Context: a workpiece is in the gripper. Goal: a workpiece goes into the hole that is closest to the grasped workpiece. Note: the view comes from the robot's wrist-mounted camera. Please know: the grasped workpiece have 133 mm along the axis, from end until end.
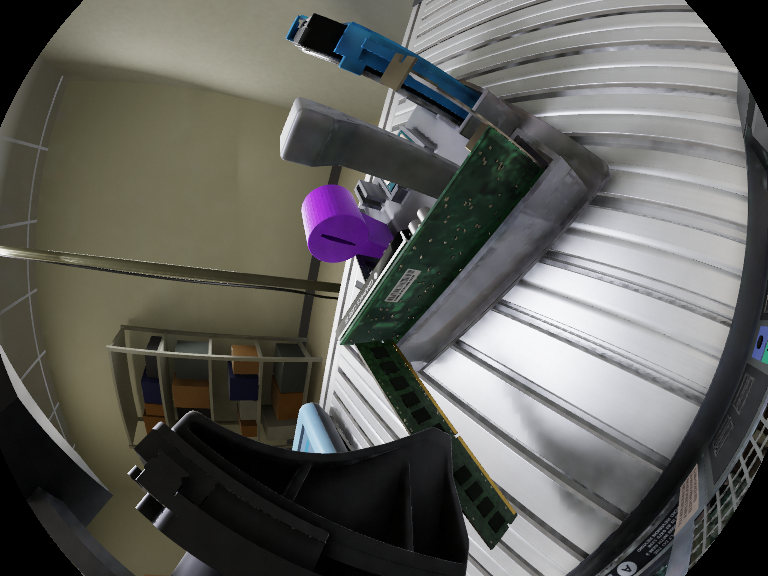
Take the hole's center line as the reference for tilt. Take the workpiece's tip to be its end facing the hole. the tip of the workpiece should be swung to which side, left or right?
right
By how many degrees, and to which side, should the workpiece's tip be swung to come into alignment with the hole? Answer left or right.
12 degrees, right
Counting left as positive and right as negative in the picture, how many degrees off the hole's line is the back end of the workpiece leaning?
-12°
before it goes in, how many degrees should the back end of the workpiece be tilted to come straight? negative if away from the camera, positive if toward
+2°
